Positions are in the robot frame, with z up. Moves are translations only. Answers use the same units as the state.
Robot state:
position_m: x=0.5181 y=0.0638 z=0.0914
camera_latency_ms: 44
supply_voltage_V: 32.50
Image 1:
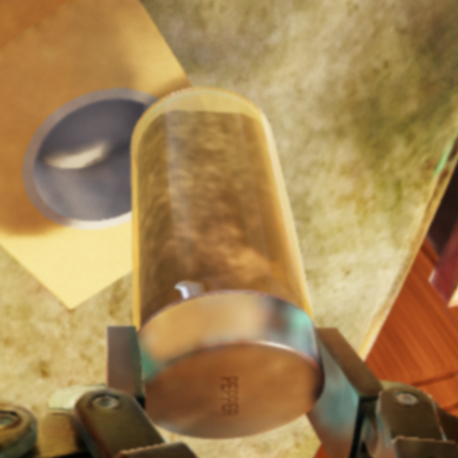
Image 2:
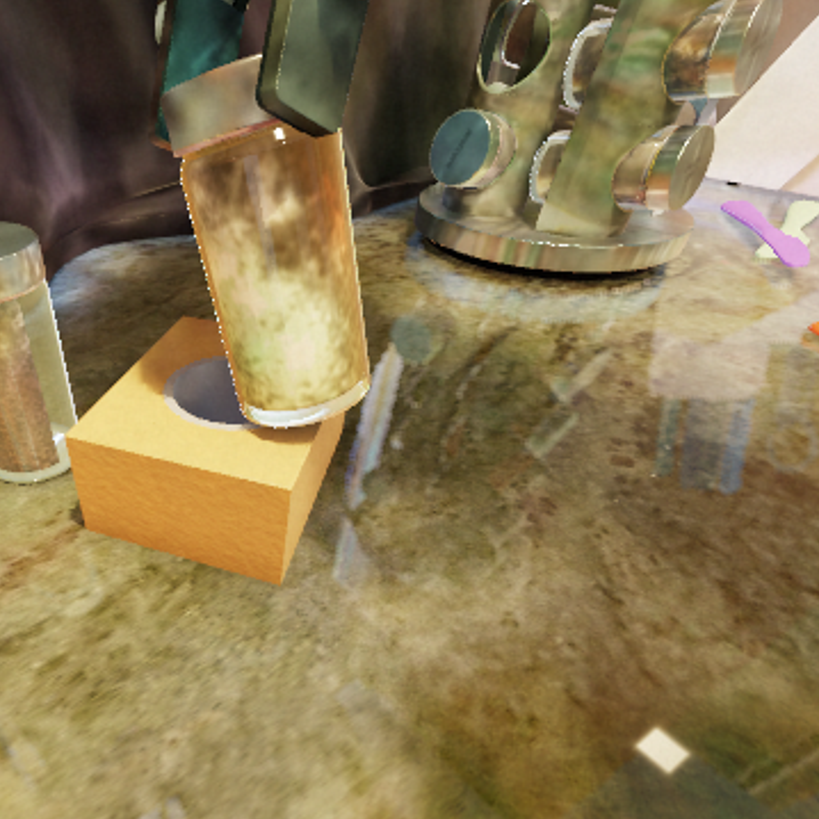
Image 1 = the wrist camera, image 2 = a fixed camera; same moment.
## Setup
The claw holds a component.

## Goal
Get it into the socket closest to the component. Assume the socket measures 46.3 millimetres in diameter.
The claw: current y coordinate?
0.0638 m
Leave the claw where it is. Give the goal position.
x=0.5181 y=0.0638 z=0.0914
